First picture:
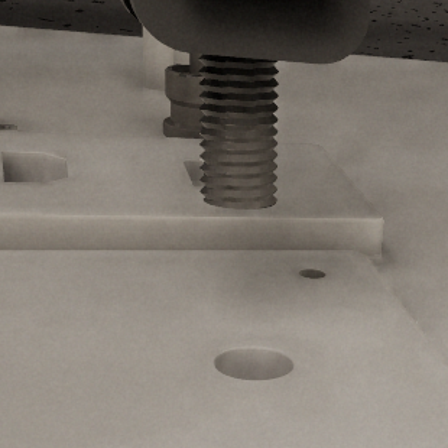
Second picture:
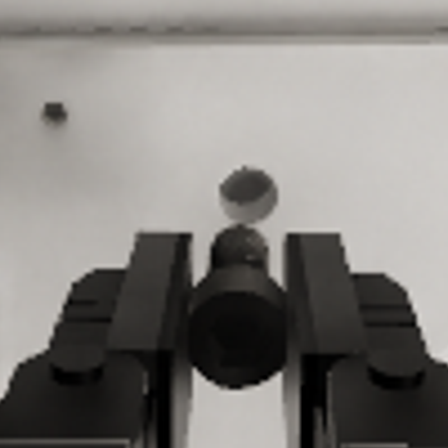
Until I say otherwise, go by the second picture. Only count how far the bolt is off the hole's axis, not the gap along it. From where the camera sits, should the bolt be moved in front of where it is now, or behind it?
in front
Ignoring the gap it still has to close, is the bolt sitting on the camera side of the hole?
No
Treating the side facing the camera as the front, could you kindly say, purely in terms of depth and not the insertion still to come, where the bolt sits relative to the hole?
Behind it
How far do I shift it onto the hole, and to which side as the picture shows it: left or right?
3.2 mm to the right
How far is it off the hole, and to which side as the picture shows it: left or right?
3.2 mm to the left
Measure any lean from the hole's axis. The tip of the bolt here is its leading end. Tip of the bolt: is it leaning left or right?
Right.
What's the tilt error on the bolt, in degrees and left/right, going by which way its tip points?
5° right
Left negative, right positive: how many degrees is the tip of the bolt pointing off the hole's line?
5°
